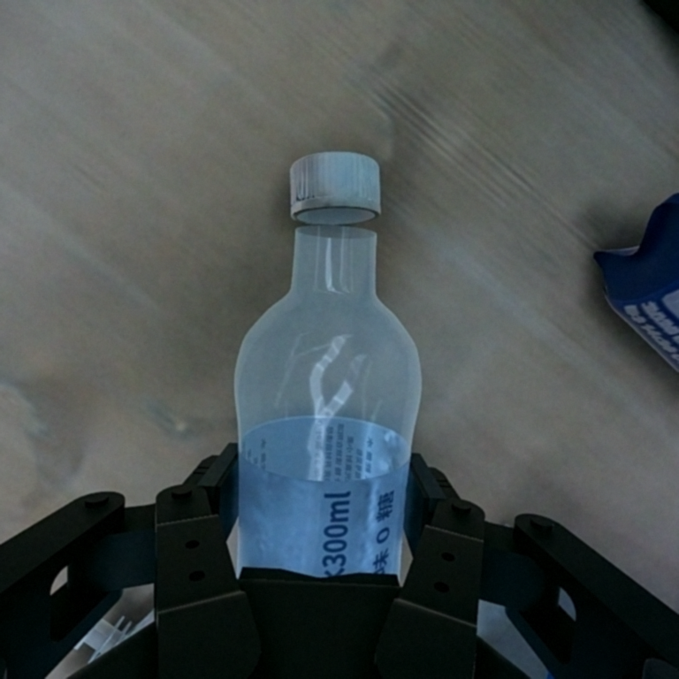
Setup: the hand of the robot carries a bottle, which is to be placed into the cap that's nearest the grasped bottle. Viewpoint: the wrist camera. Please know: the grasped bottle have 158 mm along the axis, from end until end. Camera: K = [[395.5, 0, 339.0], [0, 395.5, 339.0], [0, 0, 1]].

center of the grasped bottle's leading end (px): [336, 232]
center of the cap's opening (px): [335, 216]
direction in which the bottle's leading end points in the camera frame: [0.05, -0.99, -0.11]
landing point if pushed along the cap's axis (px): [335, 206]

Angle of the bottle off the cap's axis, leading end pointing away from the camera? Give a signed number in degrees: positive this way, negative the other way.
-1

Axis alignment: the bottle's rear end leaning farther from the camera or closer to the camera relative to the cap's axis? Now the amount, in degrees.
farther, 1°

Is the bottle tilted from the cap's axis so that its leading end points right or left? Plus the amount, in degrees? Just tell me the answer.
right, 5°

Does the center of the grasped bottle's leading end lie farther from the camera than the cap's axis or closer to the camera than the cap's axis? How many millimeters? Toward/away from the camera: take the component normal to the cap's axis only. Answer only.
closer, 15.5 mm

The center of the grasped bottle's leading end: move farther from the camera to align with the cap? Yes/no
yes

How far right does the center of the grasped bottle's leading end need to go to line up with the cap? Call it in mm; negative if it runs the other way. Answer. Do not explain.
0.1
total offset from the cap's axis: 15.5 mm
